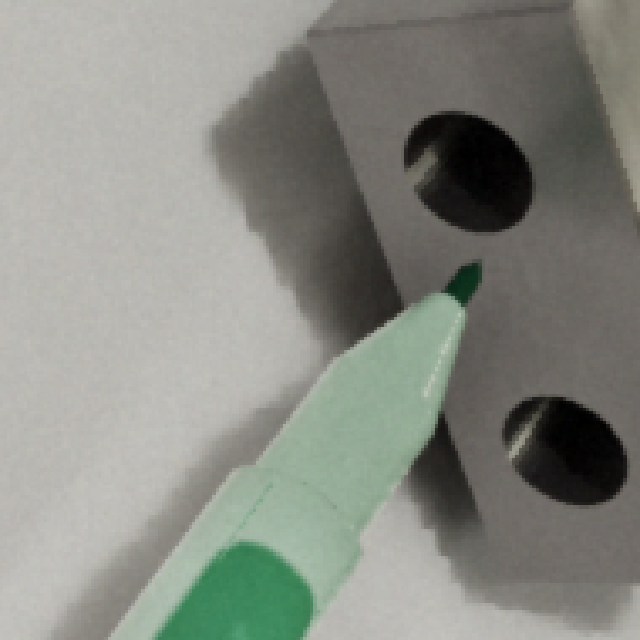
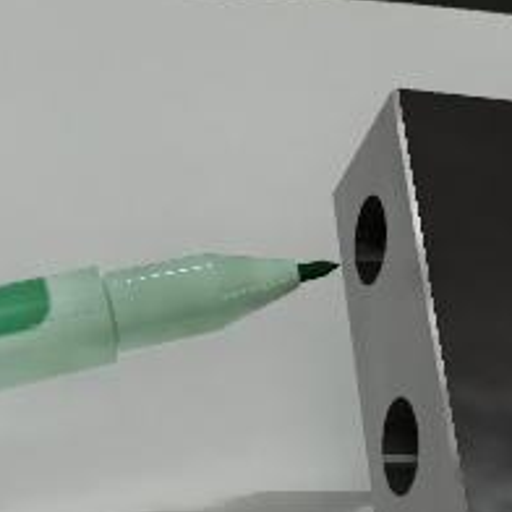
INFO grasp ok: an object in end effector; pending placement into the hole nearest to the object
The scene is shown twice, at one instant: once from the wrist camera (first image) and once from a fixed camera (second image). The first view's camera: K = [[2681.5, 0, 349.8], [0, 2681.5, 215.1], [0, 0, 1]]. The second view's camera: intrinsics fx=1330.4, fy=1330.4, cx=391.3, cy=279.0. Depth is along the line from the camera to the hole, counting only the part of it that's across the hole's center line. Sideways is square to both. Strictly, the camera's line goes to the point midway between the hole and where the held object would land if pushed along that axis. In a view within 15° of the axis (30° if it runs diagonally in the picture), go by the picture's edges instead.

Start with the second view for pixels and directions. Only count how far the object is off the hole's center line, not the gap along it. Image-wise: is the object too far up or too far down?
Too far down
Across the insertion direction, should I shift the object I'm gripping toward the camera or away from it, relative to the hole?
I should shift it away from the camera.
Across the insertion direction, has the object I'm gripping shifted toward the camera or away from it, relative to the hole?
It has shifted toward the camera.
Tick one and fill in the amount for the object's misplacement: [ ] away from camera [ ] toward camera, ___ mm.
Toward camera, 3.8 mm
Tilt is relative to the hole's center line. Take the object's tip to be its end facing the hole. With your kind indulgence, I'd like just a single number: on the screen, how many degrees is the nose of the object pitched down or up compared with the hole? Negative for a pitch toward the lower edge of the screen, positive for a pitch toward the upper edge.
+15°
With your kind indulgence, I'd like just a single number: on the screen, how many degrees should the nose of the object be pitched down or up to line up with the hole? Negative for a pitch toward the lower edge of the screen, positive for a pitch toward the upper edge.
-15°
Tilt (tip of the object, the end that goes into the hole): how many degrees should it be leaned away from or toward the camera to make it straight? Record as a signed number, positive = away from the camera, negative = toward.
4°
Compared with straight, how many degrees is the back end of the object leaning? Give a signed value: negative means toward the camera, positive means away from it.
+4°
